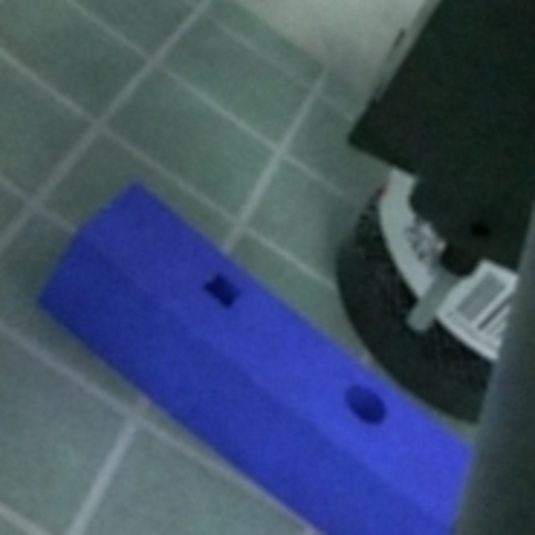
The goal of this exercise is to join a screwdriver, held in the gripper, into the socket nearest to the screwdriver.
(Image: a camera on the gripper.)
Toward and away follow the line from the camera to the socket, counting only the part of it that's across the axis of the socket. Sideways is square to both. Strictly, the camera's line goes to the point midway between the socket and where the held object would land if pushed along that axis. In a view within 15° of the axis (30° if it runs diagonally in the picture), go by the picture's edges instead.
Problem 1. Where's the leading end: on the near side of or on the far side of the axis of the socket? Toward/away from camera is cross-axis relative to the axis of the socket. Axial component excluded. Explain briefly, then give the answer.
Leading end at (416, 325), socket at (365, 404)
Gap along the axis ≈ 30.1 mm
Pushed straight in, it lands at (340, 403)
Its miss has a component of 17.3 px to the near side
Scale that way ≈ 3.06 px/mm
Offset = 17.3 / 3.06 = 5.7 mm
So: near side
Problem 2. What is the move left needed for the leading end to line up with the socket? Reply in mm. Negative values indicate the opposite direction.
-4.1
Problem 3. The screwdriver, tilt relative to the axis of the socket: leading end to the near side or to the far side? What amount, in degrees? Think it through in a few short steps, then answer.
If it were straight, the screwdriver would be seen about 53° from end-on
It's seen about 58° from end-on
Its back end leans 58 - 53 = 5° to the far side, so its leading end points to the near side
So: 5 degrees to the near side
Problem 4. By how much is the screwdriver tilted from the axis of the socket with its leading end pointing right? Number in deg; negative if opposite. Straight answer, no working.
+9
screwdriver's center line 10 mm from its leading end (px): (439, 289)
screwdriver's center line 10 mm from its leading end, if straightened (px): (444, 295)
